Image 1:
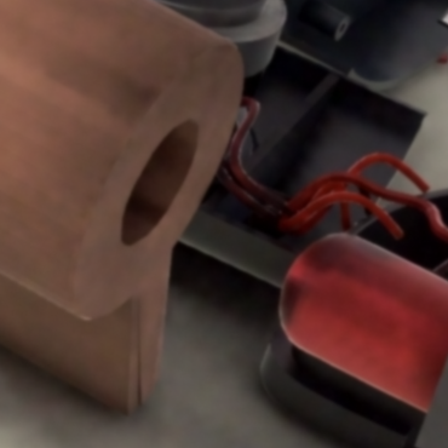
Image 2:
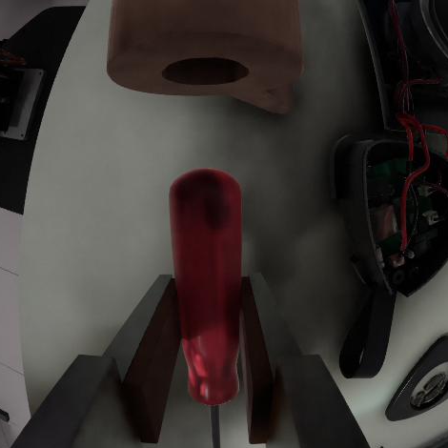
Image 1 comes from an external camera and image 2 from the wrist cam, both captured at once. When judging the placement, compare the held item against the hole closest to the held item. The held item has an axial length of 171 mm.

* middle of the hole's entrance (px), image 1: (159, 182)
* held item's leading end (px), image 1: (292, 272)
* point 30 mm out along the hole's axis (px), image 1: (336, 279)
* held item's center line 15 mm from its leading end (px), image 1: (382, 320)
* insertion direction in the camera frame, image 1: [-0.81, -0.48, 0.34]
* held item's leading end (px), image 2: (204, 167)
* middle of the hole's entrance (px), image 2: (205, 73)
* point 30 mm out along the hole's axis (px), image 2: (206, 194)
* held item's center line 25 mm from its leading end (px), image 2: (207, 265)
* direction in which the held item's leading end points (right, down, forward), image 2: [-0.02, -0.94, -0.35]
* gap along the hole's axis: 23.7 mm
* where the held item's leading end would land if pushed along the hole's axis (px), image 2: (203, 75)
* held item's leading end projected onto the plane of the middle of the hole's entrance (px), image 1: (153, 196)
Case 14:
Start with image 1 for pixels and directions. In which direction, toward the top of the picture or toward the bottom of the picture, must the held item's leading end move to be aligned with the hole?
up
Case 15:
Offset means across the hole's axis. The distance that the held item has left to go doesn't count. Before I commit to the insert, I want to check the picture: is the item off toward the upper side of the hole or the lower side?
It's off toward the lower side in the picture.
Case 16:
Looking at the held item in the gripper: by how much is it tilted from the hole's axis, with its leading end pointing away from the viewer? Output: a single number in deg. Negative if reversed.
0
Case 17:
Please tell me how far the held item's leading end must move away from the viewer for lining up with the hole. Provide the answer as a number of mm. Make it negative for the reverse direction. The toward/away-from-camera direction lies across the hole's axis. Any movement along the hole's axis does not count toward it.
-0.5
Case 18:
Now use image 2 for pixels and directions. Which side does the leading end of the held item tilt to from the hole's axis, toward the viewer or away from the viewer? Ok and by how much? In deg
away, 1°
